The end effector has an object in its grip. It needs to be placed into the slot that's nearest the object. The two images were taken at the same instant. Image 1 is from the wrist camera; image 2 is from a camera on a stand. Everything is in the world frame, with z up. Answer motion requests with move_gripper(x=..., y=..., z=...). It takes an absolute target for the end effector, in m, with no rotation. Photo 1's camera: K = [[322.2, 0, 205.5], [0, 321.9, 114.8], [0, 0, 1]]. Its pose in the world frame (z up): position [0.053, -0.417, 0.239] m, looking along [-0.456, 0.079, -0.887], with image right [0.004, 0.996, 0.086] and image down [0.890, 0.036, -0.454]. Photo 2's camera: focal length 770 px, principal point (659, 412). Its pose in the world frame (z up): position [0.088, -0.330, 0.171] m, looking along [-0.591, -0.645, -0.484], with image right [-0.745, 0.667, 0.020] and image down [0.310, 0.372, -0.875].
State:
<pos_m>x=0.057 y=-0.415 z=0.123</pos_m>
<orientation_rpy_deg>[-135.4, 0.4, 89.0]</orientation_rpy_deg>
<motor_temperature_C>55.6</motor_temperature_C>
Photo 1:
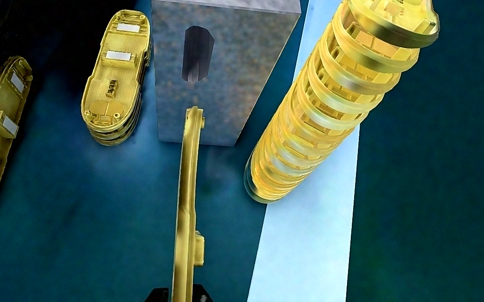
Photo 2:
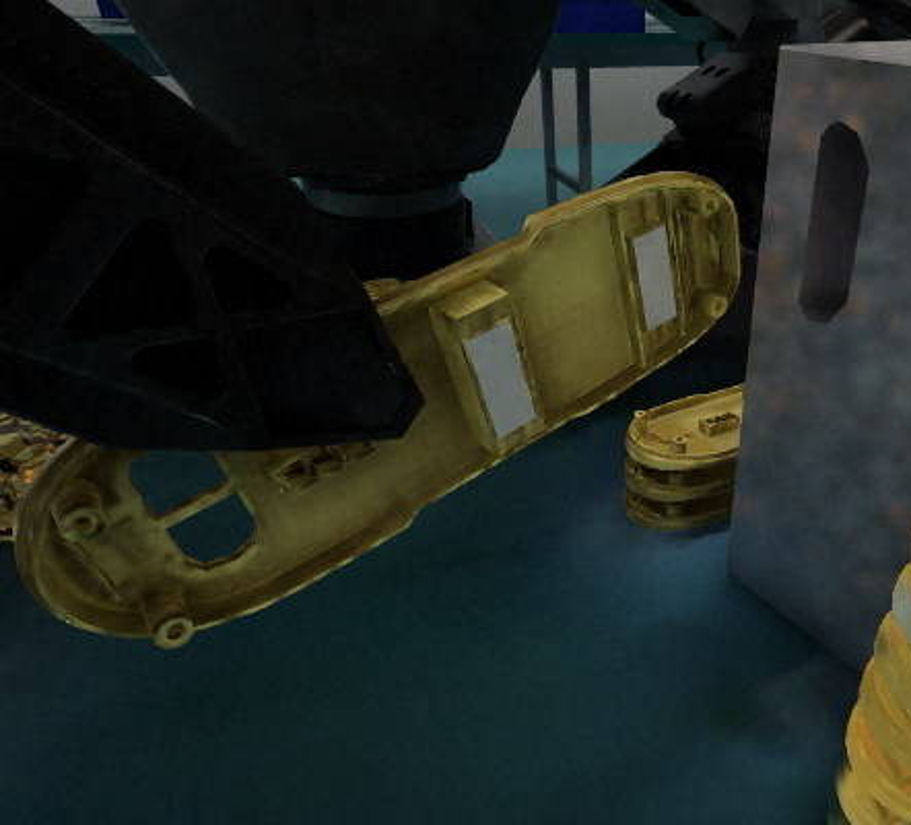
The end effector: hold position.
move_gripper(x=0.057, y=-0.415, z=0.123)

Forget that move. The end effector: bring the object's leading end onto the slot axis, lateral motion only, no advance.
move_gripper(x=0.057, y=-0.415, z=0.120)
